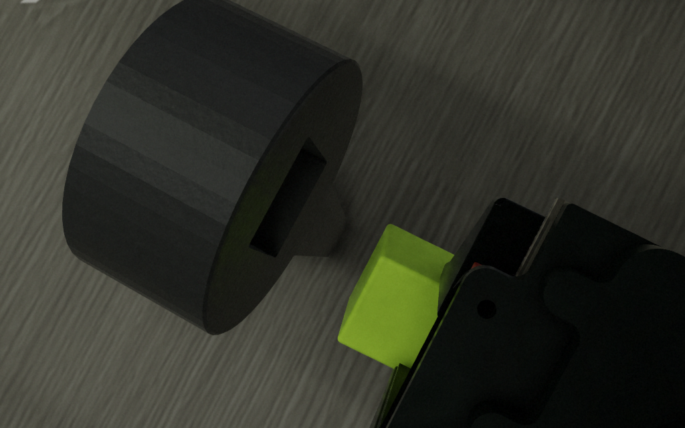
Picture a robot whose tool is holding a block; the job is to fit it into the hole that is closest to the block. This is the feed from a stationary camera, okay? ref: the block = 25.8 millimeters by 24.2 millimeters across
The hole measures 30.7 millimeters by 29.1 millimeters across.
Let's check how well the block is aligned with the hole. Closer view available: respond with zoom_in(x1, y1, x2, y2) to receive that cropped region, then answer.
zoom_in(140, 118, 450, 428)
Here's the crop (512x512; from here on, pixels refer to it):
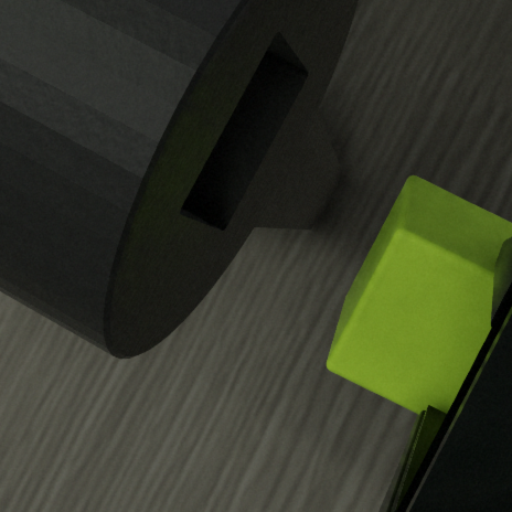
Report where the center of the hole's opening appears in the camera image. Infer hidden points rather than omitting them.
(249, 137)
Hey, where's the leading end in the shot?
(368, 266)
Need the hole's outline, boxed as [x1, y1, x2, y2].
[178, 29, 309, 231]
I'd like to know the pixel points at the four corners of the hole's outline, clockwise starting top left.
(278, 29), (309, 73), (224, 231), (178, 213)
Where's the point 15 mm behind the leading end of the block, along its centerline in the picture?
(459, 310)
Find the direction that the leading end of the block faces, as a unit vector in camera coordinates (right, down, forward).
[-0.90, -0.44, -0.02]
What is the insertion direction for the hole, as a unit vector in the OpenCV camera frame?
[-0.87, -0.46, 0.17]
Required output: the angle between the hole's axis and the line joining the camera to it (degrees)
76°
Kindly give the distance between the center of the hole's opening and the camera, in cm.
19.4 cm
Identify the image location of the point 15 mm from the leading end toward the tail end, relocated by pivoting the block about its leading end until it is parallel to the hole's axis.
(458, 314)
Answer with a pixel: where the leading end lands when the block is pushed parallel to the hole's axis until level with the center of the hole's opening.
(224, 188)
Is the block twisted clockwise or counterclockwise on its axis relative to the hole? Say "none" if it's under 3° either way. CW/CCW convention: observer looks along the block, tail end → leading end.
counterclockwise
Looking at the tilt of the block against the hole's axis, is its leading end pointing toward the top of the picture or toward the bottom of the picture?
down
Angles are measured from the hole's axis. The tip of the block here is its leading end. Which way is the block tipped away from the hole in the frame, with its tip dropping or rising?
dropping
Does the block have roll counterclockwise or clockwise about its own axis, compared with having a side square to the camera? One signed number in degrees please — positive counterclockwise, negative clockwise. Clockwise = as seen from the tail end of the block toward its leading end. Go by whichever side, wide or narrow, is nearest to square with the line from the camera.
22
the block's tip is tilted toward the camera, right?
yes
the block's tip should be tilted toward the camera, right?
no
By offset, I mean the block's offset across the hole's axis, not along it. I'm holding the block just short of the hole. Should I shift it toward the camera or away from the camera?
I should shift it toward the camera.
